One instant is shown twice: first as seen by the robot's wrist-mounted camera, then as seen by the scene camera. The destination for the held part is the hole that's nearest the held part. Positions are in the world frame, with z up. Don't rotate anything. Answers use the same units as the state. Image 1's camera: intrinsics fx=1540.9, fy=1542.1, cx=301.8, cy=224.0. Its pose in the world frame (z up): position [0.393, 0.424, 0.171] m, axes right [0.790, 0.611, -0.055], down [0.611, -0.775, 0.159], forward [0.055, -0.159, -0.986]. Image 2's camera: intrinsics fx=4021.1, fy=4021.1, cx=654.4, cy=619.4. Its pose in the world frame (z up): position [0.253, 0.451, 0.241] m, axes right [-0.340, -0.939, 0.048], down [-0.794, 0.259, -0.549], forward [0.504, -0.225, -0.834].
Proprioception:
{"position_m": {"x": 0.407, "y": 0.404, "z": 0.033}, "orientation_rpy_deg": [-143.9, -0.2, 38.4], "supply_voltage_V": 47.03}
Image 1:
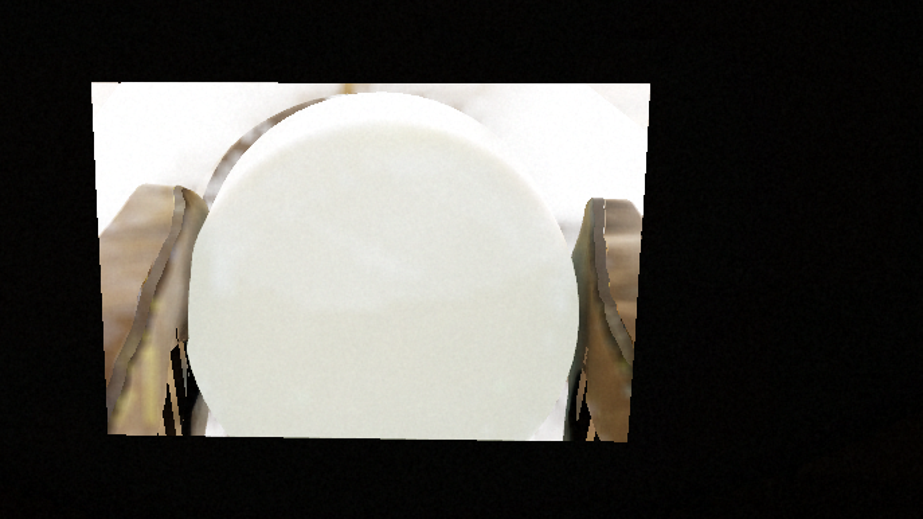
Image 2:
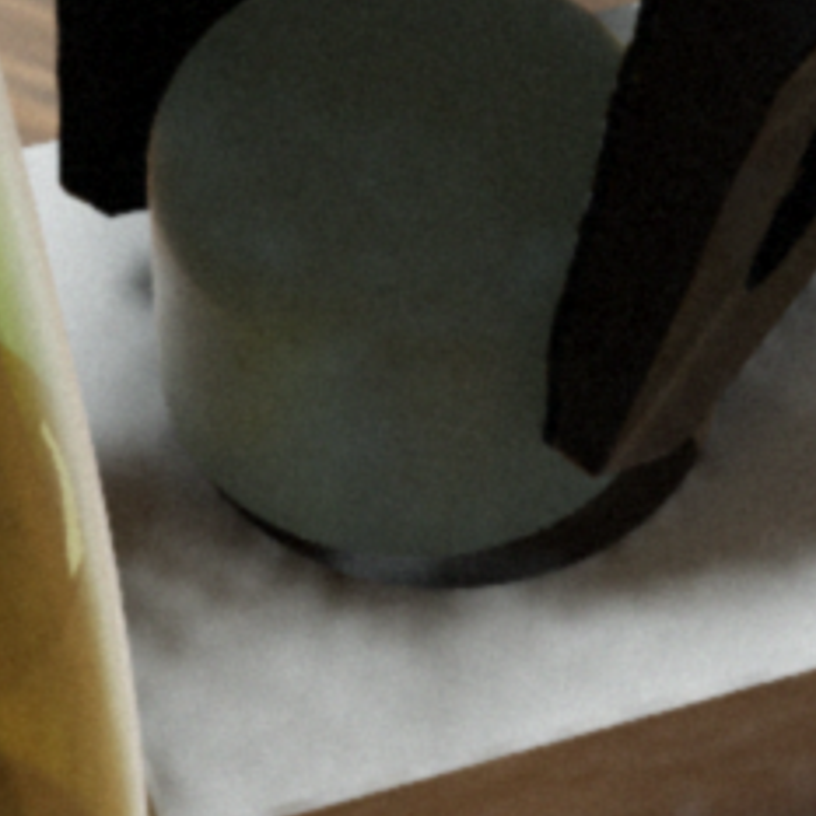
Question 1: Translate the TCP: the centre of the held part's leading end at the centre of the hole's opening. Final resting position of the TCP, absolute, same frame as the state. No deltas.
{"x": 0.407, "y": 0.402, "z": 0.031}
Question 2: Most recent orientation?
[-143.9, -0.2, 38.4]
